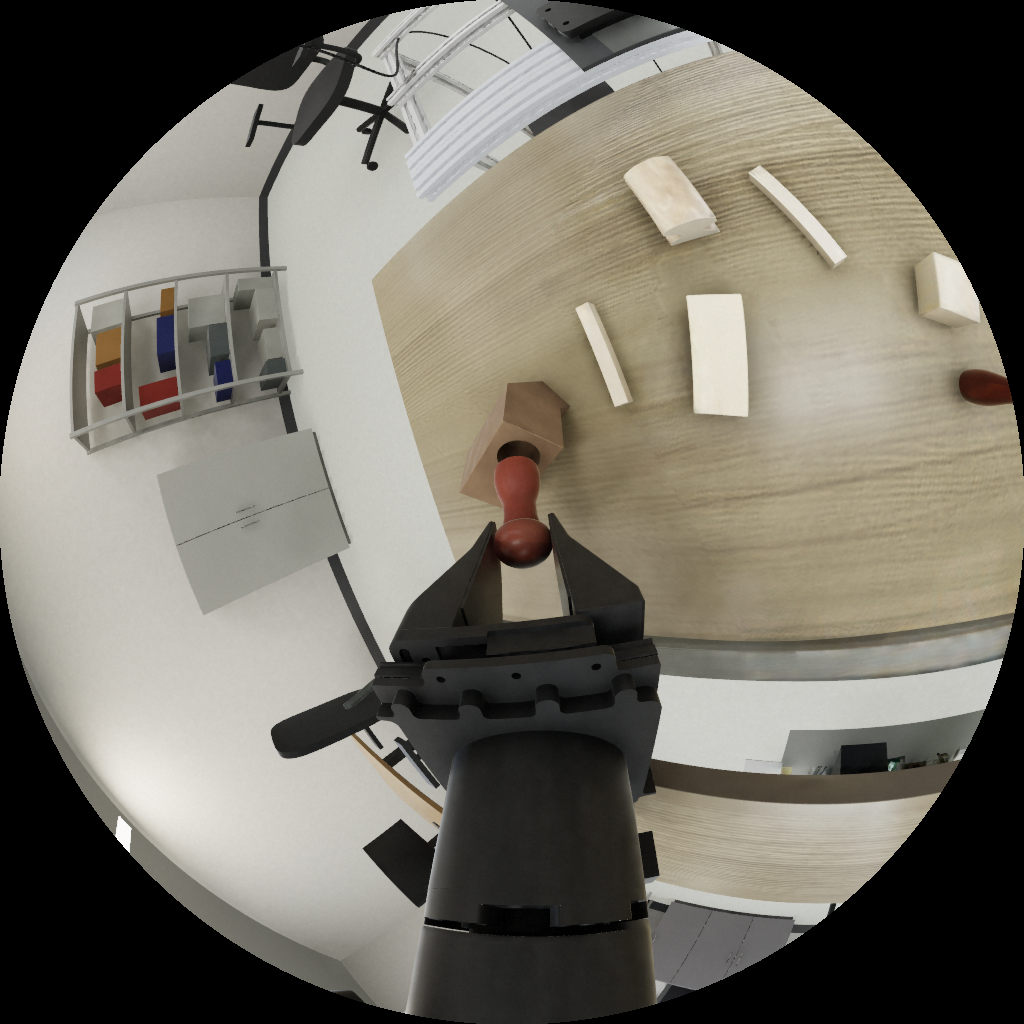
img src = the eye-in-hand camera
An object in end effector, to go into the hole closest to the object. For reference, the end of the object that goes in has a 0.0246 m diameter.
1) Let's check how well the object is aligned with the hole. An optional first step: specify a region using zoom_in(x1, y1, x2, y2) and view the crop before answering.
zoom_in(400, 410, 600, 610)
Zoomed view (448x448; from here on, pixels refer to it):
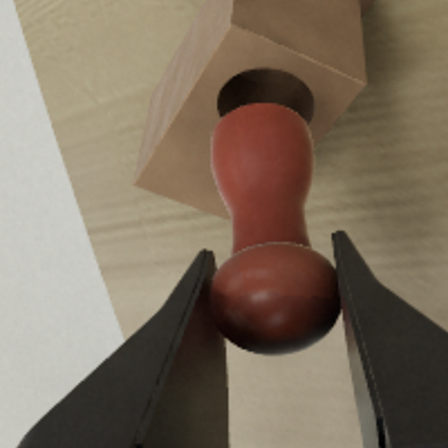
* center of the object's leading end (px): (260, 138)
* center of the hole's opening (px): (265, 106)
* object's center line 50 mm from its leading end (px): (276, 311)
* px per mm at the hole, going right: 3.9
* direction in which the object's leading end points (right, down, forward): [-0.06, -0.77, 0.63]

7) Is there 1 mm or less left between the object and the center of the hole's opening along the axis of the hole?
no
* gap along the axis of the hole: 15.9 mm
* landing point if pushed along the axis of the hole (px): (263, 95)

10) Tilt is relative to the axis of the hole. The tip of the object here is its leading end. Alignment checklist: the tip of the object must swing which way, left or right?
right

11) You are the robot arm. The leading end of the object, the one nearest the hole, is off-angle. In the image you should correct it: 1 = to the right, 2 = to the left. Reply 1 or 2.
1

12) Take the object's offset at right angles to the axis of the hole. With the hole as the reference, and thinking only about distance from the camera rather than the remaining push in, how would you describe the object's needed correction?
Further from the camera

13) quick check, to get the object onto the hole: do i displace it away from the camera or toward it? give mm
away from the camera, 3.6 mm

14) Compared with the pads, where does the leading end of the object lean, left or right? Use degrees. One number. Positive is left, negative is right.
1
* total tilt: 6 degrees
